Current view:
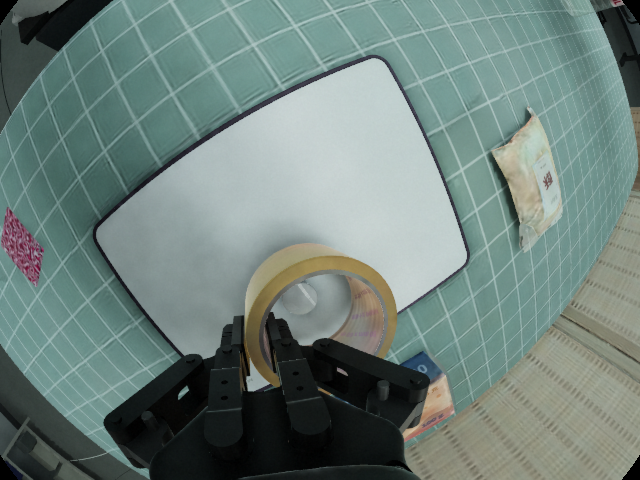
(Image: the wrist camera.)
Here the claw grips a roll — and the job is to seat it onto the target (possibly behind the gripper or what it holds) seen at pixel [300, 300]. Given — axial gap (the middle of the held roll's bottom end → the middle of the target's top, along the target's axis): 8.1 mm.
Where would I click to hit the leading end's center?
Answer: (306, 303)
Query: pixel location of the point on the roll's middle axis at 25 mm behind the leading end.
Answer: (314, 315)
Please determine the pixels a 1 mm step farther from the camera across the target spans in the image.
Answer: 1.1
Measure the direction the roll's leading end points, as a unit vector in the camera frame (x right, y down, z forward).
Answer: [-0.26, -0.11, 0.96]
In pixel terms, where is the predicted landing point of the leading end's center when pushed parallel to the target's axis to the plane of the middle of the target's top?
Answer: (305, 298)
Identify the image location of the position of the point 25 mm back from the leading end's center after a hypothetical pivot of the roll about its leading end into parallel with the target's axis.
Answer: (311, 319)
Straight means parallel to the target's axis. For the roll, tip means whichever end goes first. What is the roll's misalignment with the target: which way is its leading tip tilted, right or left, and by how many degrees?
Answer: Left, 6.4 degrees
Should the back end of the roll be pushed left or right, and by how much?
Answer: Left, 6.4°
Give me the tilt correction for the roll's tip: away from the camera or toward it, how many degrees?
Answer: Toward the camera, 5.6°
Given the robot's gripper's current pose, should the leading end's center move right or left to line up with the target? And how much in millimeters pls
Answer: 4.2 mm left
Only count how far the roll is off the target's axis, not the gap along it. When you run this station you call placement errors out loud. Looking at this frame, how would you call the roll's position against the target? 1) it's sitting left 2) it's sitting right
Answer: 2
